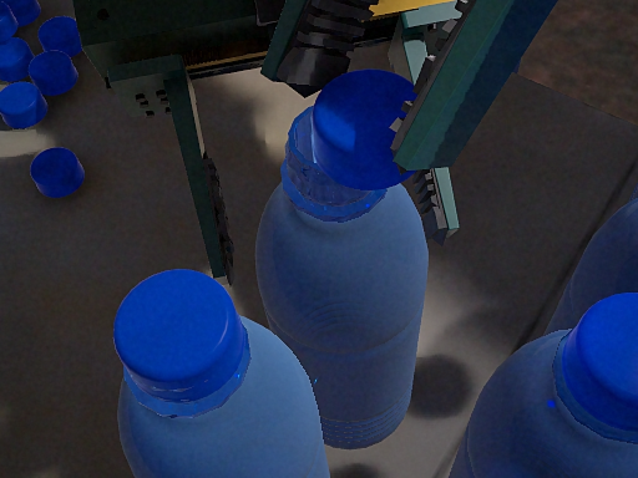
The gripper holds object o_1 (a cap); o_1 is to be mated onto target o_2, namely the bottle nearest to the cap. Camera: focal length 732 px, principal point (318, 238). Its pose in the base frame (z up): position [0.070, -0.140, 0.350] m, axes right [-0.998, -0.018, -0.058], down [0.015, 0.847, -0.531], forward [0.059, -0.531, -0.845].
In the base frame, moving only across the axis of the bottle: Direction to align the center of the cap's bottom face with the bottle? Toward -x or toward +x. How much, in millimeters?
+x, 9 mm
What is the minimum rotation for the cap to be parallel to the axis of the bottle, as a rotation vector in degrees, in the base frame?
[0, 0, 0]
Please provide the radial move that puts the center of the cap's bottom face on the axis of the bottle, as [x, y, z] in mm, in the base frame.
[9.4, -5.1, 0.0]
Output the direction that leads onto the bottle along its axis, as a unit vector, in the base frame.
[0.00, 0.00, -1.00]
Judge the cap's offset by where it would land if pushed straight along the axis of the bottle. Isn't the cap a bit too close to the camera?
Yes
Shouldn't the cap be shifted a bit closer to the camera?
No
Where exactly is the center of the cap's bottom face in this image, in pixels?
(369, 144)
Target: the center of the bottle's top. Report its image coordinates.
(333, 134)
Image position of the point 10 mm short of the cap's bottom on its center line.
(369, 118)
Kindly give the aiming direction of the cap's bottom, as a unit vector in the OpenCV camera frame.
[0.06, 0.53, 0.84]
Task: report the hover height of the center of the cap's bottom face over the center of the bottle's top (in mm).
2 mm
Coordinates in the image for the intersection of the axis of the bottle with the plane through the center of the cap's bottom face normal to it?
(333, 130)
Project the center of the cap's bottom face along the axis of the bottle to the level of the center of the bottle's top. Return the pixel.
(369, 149)
